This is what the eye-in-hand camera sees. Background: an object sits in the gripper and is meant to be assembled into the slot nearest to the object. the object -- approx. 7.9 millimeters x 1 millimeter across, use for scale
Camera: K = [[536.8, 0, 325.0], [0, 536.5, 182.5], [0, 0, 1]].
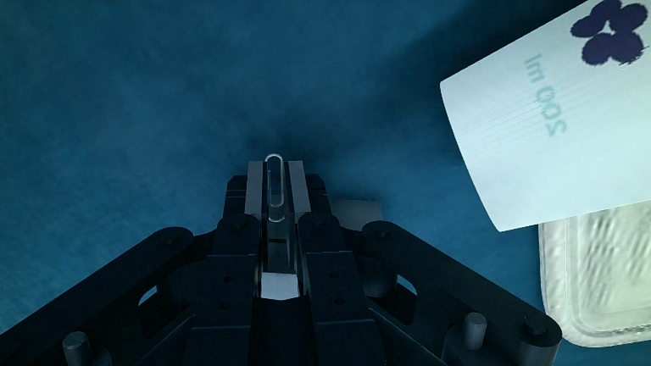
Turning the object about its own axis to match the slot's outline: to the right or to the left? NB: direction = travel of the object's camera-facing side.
left
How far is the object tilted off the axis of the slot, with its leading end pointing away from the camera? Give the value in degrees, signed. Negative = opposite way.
-12
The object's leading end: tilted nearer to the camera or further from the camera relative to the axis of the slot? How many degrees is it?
nearer, 12°
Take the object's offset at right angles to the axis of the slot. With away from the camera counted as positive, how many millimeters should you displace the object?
-8.0 mm
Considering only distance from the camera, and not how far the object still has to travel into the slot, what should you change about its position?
Move it closer to the camera
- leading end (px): (276, 221)
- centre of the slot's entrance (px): (276, 240)
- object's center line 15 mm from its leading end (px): (275, 187)
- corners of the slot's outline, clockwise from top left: (265, 238), (288, 239), (288, 243), (264, 241)
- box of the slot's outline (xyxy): [264, 238, 288, 243]
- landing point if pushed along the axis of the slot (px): (276, 226)
